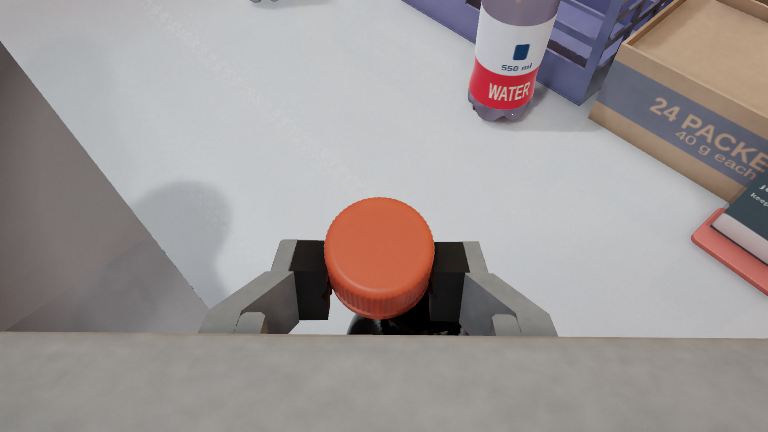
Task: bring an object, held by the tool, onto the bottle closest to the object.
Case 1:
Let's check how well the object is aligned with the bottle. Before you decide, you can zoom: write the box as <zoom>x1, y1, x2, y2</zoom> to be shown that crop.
<zoom>260, 170, 510, 420</zoom>
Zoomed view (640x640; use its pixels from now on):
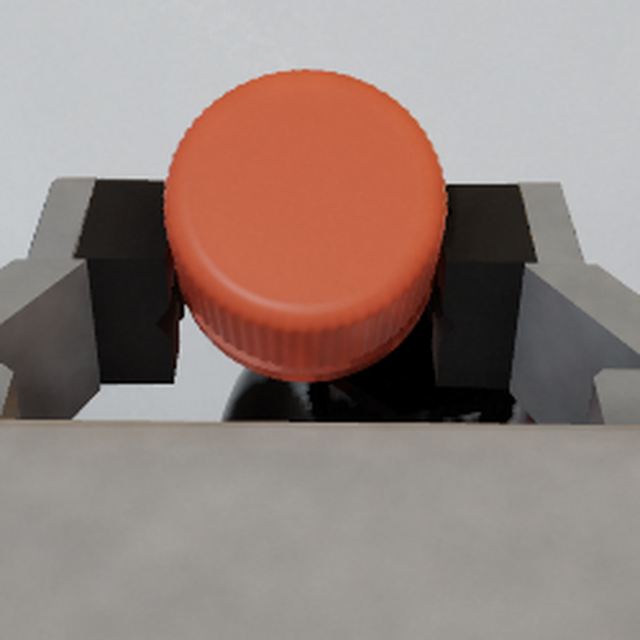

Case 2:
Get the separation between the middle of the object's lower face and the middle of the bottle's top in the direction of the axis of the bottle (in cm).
0.78

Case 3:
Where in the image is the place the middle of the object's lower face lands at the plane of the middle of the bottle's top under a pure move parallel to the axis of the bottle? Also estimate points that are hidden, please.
(308, 282)

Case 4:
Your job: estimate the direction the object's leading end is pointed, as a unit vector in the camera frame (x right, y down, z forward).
[0.00, 0.41, 0.91]

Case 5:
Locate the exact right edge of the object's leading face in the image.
(435, 256)

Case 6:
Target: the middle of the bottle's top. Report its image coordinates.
(417, 327)

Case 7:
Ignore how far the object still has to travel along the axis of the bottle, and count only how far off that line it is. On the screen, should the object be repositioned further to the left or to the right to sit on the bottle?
It should be repositioned further to the right.

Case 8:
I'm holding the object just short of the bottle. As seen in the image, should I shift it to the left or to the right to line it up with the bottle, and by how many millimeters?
To the right, 13.2 mm

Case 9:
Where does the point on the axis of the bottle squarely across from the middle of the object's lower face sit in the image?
(420, 300)

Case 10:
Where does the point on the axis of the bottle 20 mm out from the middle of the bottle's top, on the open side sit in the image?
(424, 251)

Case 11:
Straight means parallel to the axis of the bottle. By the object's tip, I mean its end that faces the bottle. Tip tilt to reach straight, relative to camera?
9.1° toward the camera.

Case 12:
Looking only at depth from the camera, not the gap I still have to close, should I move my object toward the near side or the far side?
Toward the near side.

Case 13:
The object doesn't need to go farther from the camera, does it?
No, it doesn't.

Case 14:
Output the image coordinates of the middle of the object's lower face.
(306, 254)
